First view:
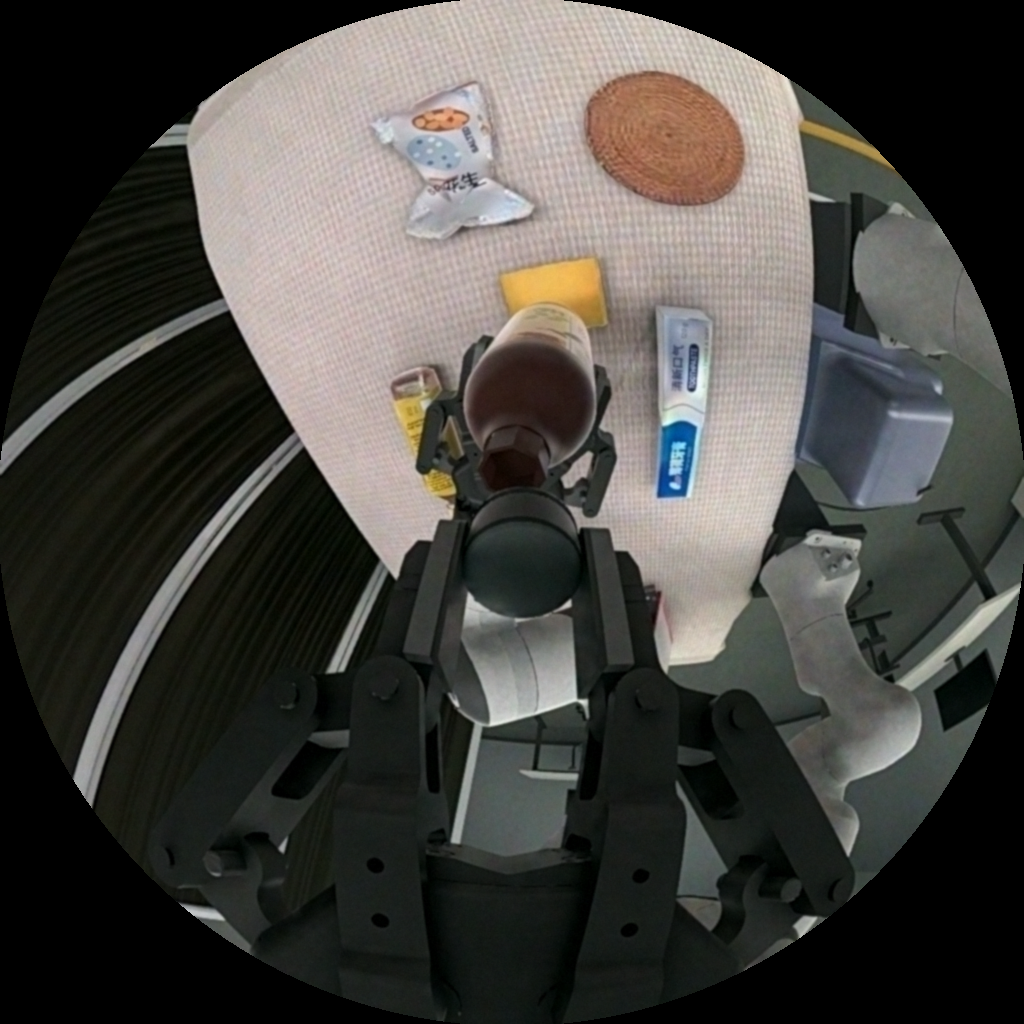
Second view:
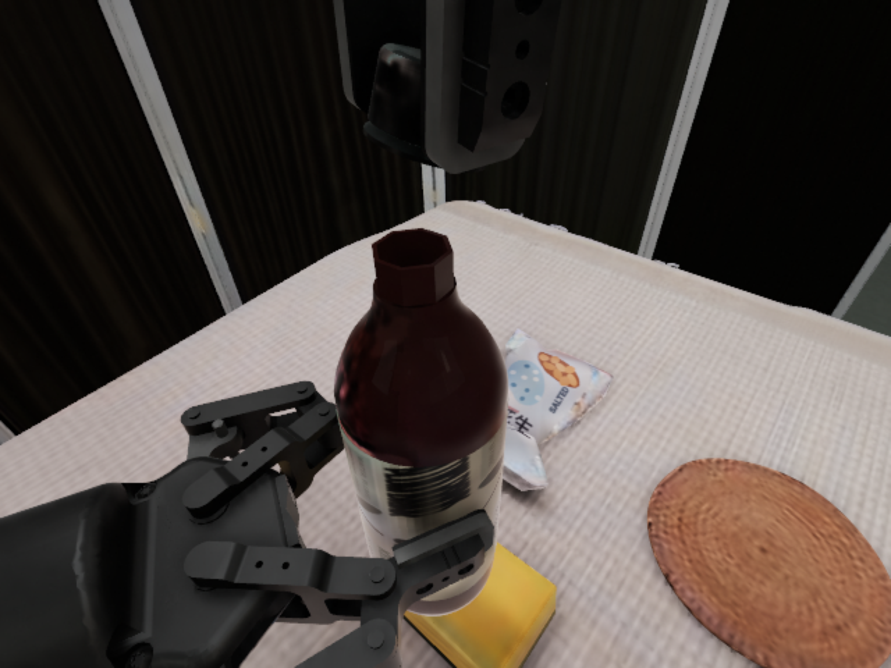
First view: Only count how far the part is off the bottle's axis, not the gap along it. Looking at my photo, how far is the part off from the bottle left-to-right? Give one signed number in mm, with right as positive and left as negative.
+7.2 mm
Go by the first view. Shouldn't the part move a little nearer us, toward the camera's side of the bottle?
No
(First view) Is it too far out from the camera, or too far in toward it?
Too far in toward the camera, 2.5 mm.
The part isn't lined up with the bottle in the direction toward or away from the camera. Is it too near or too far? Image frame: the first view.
Too near
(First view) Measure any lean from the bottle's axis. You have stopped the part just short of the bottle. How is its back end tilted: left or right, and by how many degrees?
Right, 2°
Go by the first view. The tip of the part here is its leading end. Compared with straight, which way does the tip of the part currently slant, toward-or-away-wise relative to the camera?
Away from the camera
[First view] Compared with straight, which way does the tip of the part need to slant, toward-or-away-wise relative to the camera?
Toward the camera
